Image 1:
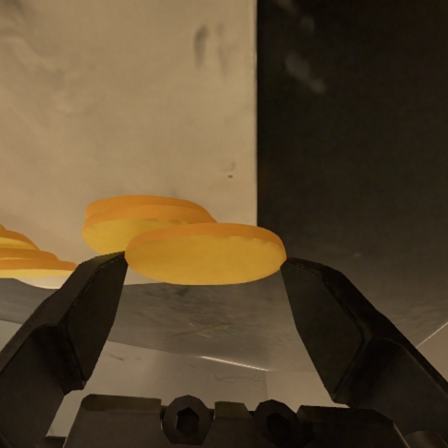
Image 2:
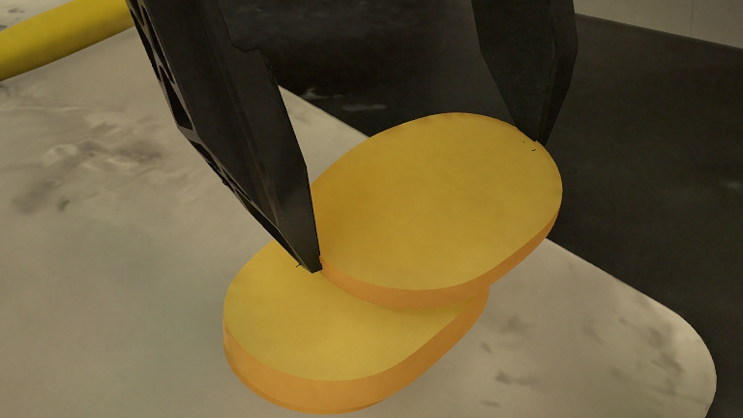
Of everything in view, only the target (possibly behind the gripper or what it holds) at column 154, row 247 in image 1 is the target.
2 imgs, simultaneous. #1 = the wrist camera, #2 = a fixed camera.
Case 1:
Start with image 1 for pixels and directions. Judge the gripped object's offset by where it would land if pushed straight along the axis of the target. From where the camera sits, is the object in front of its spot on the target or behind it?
in front
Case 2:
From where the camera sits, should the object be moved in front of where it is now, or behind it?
behind
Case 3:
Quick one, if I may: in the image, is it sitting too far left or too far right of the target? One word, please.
right
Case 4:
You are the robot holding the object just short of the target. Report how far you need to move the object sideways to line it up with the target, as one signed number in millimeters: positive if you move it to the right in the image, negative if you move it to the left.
-25 mm
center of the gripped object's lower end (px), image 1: (203, 254)
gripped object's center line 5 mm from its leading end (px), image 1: (203, 264)
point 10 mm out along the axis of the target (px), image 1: (151, 265)
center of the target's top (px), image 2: (364, 273)
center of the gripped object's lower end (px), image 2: (435, 207)
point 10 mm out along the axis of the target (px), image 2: (365, 248)
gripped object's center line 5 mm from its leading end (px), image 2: (437, 194)
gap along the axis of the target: 5 mm
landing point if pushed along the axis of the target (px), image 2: (433, 220)
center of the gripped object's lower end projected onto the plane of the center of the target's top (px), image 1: (203, 245)
